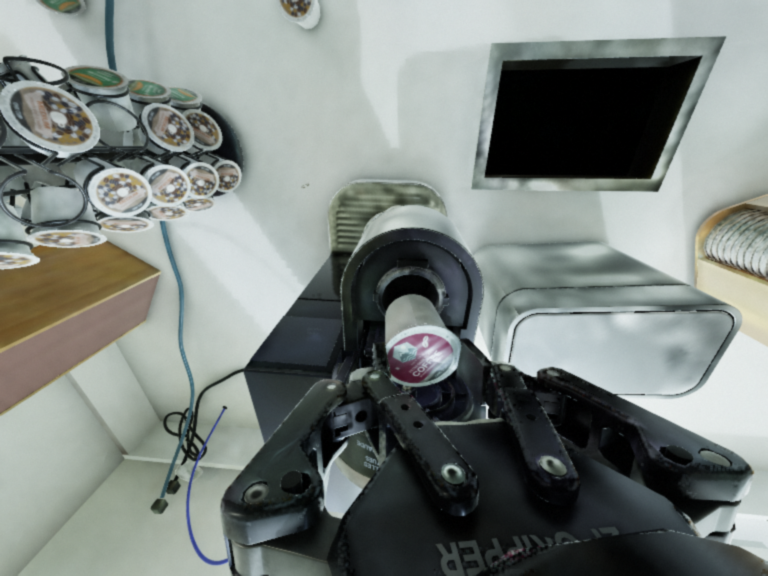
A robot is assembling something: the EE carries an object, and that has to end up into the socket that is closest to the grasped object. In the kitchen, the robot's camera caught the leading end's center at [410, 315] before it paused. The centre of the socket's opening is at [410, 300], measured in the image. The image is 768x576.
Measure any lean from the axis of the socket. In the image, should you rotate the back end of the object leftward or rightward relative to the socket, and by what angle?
Leftward, 9°

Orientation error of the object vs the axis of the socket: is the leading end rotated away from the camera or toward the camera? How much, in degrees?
3 degrees toward

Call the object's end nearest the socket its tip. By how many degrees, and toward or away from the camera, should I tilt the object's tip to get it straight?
3 degrees, away from the camera.

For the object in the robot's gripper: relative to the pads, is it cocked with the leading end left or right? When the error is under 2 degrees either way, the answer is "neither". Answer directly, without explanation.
neither

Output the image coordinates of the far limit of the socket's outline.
[410, 323]

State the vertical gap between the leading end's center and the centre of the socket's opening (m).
0.0227

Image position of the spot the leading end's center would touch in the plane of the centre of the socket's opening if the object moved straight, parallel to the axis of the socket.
[410, 300]

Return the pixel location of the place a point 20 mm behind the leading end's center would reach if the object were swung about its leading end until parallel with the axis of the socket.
[410, 331]
